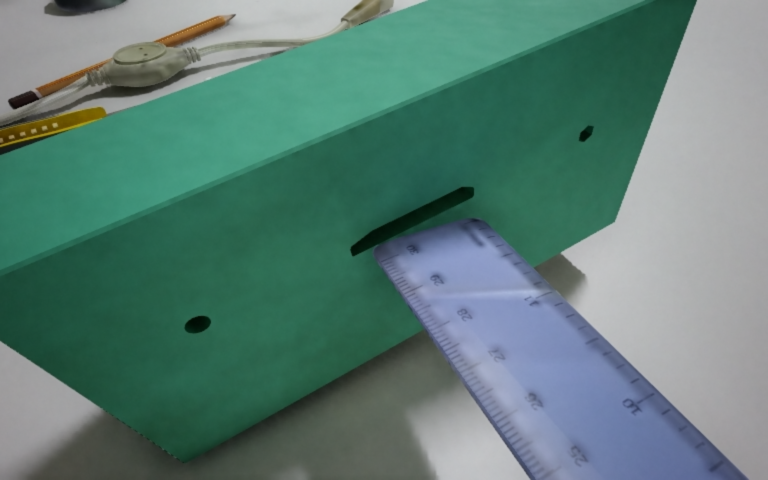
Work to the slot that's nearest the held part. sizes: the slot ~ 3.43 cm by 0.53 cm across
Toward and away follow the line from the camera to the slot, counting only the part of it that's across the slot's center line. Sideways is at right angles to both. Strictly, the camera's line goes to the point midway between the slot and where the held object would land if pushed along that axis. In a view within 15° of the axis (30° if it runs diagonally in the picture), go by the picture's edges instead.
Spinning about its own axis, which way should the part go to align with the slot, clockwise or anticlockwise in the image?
It should go anticlockwise.
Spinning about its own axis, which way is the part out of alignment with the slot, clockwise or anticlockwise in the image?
It's out clockwise.
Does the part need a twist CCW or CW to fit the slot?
It needs a 12° twist CCW.
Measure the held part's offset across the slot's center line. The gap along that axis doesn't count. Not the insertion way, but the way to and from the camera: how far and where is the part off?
3.5 mm too far from the camera
